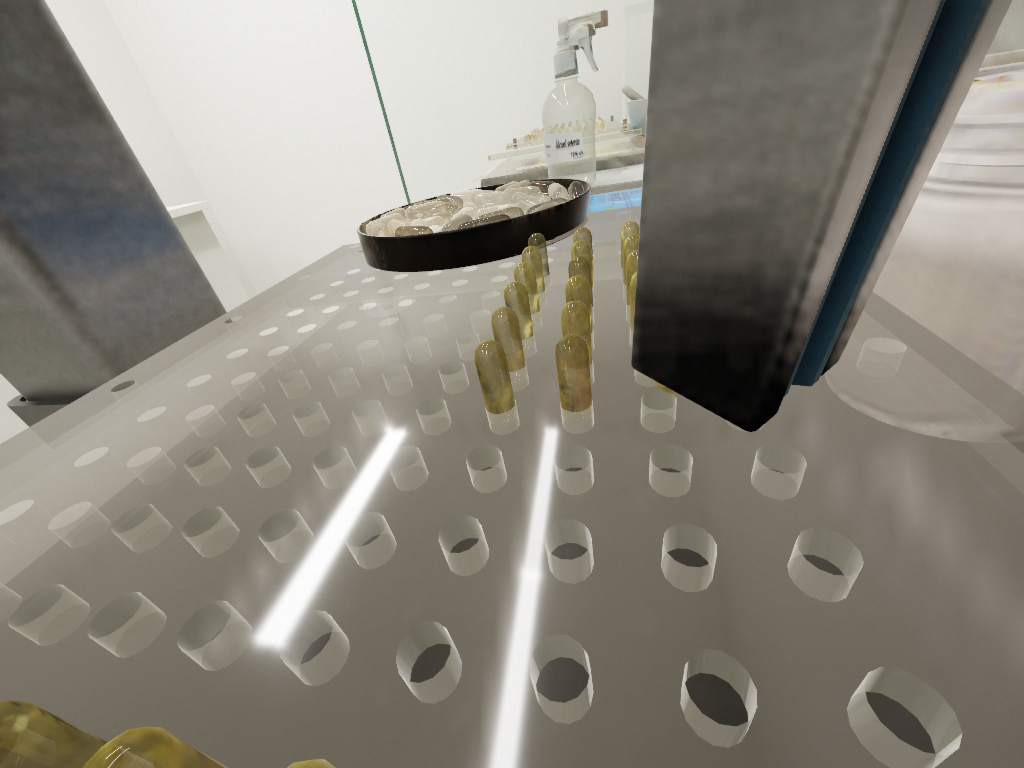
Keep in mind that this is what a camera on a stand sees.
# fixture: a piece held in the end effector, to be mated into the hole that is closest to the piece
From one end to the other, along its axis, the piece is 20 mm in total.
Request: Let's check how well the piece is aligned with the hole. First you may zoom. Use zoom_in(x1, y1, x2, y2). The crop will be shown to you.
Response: zoom_in(610, 370, 710, 470)
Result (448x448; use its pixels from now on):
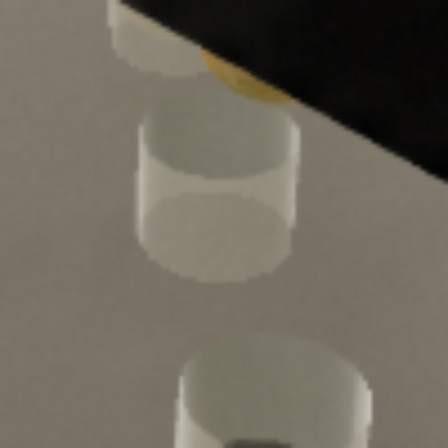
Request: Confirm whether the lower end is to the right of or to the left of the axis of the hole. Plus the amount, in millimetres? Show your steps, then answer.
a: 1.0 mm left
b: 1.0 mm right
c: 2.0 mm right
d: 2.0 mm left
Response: Lower end at (248, 75), hole at (218, 133)
Gap along the axis ≈ 3.9 mm
Pushed straight in, it lands at (243, 154)
Its miss has a component of 26.2 px right
Scale that way ≈ 25.65 px/mm
Offset = 26.2 / 25.65 = 1.0 mm
Answer: b
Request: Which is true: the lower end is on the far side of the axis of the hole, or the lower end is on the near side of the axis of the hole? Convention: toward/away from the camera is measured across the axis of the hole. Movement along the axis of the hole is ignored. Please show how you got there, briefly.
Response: Lower end at (248, 75), hole at (218, 133)
Gap along the axis ≈ 3.9 mm
Pushed straight in, it lands at (243, 154)
Its miss has a component of 19.4 px to the near side
Scale that way ≈ 14.33 px/mm
Offset = 19.4 / 14.33 = 1.4 mm
Answer: Near side
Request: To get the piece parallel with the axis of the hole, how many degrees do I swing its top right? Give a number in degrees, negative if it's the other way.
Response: -19
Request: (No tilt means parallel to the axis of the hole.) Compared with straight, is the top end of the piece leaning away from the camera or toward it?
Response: Toward
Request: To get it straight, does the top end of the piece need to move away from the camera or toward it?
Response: Away
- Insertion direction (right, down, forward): [0.16, 0.83, 0.54]
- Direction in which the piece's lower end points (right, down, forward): [-0.09, 0.61, 0.79]
